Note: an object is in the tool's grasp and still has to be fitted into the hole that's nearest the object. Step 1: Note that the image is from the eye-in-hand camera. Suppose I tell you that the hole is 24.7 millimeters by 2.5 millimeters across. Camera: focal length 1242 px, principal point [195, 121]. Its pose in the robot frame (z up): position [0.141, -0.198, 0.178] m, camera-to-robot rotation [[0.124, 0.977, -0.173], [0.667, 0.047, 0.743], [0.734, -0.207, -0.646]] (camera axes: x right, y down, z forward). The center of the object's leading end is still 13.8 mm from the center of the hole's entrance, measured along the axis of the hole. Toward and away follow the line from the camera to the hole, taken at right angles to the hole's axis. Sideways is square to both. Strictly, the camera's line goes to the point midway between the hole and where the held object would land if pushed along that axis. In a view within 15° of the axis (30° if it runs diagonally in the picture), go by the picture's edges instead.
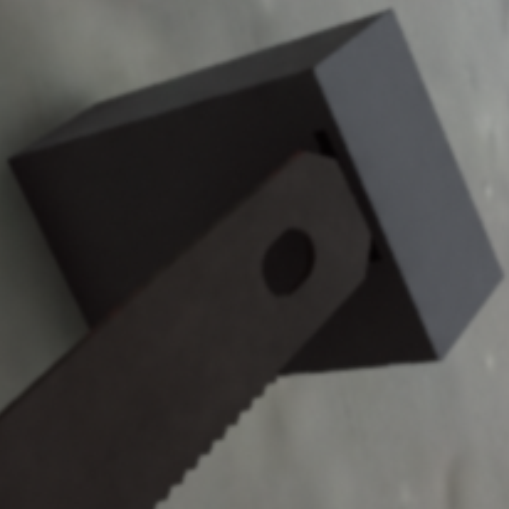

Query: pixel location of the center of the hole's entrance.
[347, 196]

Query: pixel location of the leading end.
[350, 197]

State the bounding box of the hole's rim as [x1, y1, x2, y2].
[313, 129, 382, 262]

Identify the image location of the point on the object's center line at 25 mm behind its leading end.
[252, 294]

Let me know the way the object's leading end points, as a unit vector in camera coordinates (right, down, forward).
[0.63, -0.51, 0.58]

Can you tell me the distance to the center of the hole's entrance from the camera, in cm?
21.0 cm

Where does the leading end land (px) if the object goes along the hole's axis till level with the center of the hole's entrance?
[388, 160]

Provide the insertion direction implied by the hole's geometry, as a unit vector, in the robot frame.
[-0.44, 0.90, 0.00]

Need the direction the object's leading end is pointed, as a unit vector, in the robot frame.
[-0.53, 0.83, 0.19]

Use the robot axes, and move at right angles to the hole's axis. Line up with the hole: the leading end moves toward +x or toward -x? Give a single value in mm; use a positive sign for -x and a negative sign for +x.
-4.2

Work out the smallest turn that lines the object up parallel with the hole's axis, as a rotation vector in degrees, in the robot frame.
[-10, -5, -6]

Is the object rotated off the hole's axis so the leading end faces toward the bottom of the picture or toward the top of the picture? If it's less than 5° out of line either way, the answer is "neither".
neither

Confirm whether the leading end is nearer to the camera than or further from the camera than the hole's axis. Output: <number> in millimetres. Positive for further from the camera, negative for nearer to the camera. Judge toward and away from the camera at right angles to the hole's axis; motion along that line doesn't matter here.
-11.3

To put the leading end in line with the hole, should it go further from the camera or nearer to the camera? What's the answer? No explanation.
further

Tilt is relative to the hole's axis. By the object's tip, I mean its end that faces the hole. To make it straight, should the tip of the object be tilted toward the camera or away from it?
The tip should be tilted 13° away from the camera.

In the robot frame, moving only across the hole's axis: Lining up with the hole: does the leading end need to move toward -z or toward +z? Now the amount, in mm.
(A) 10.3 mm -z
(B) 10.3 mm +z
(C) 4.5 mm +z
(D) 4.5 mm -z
A

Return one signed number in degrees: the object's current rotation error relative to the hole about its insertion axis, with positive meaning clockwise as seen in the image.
4

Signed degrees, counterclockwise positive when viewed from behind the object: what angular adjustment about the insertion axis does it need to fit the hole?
+4
